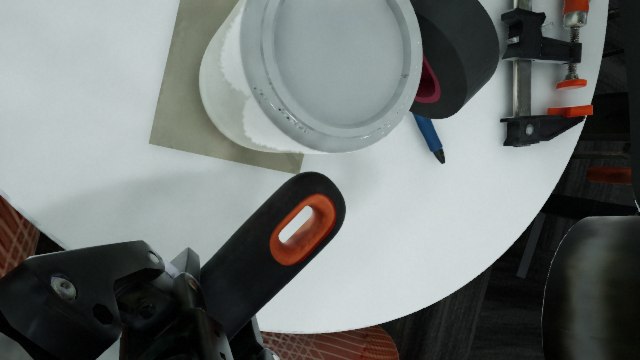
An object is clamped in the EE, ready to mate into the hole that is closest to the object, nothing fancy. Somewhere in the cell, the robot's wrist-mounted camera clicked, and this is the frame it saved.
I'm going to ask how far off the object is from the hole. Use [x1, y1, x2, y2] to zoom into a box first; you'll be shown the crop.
[150, 10, 500, 360]
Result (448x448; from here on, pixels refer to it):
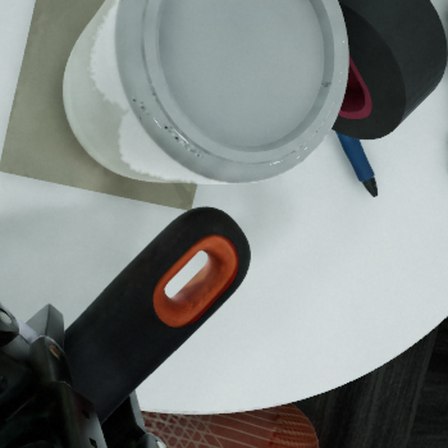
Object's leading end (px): [236, 224]
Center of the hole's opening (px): [332, 75]
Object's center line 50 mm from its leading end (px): [141, 311]
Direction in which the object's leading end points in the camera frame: [0.73, -0.66, 0.17]
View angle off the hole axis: 55°
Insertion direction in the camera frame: [0.71, -0.66, 0.24]
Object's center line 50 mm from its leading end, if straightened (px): [142, 312]
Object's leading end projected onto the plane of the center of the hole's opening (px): [361, 105]
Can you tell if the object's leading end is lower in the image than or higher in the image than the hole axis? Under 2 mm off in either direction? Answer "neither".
Lower
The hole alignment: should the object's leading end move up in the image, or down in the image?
Up
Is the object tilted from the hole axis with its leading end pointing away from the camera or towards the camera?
Towards
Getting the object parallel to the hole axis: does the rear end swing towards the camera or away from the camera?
Towards
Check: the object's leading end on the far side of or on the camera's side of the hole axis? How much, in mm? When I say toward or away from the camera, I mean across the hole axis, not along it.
Camera's side, 0.9 mm
